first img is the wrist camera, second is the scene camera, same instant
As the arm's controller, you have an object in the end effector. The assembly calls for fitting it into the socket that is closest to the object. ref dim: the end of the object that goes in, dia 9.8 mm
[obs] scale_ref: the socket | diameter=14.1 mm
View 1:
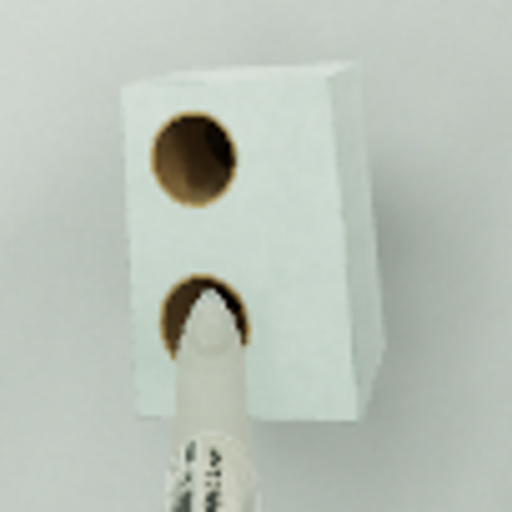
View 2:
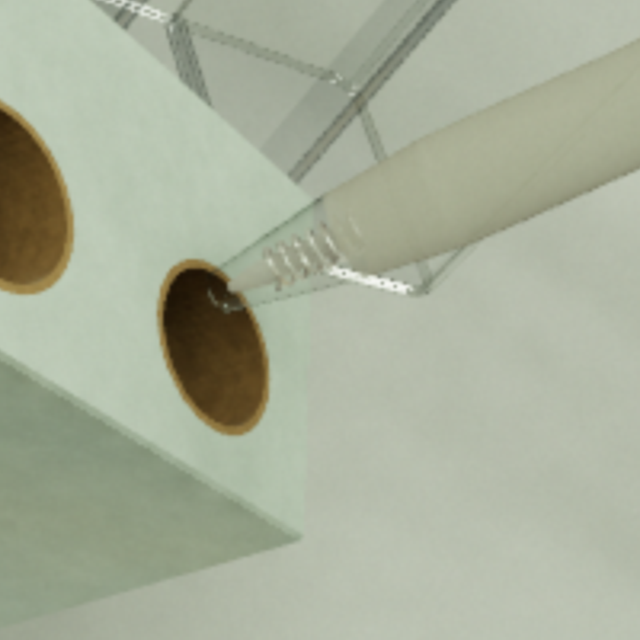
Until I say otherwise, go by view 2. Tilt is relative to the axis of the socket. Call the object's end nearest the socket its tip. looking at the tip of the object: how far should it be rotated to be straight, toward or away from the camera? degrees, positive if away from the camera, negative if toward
+14°

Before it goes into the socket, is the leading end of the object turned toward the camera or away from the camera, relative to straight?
toward

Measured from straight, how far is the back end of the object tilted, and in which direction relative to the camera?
14°, away from the camera

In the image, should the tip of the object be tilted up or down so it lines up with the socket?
up

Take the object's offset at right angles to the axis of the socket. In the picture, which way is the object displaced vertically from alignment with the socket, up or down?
Up

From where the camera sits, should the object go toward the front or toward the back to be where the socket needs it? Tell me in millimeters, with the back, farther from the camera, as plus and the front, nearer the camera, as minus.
+2.0 mm
